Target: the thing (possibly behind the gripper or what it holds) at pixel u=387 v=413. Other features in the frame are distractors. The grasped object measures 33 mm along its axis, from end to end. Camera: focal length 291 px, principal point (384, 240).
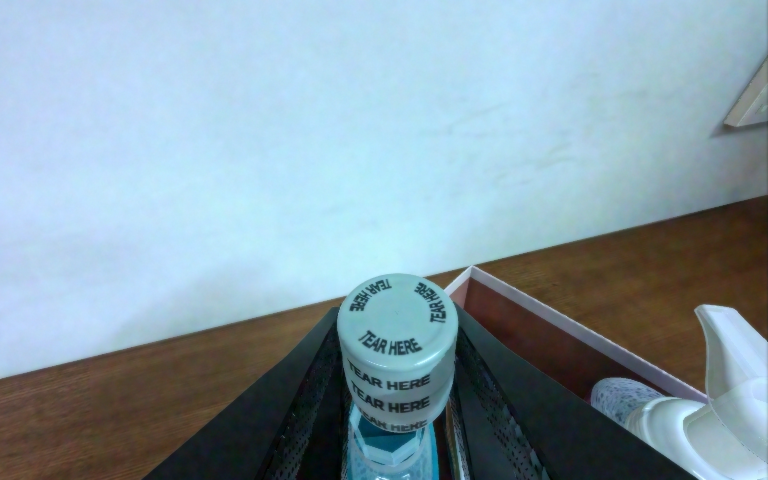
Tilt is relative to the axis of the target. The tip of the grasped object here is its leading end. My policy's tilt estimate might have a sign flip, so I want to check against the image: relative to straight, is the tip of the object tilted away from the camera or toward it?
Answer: The tip is tilted toward the camera.

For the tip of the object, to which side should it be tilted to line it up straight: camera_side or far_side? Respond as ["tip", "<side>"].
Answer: ["tip", "far_side"]

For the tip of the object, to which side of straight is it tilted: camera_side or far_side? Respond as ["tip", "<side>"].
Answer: ["tip", "camera_side"]

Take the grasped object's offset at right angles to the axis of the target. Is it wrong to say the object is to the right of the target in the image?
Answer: No

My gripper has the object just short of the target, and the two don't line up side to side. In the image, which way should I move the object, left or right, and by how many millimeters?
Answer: Left, 5 mm

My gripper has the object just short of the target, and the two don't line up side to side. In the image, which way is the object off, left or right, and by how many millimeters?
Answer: Right, 5 mm

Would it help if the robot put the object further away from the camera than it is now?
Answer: No

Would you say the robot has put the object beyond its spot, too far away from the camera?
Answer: Yes
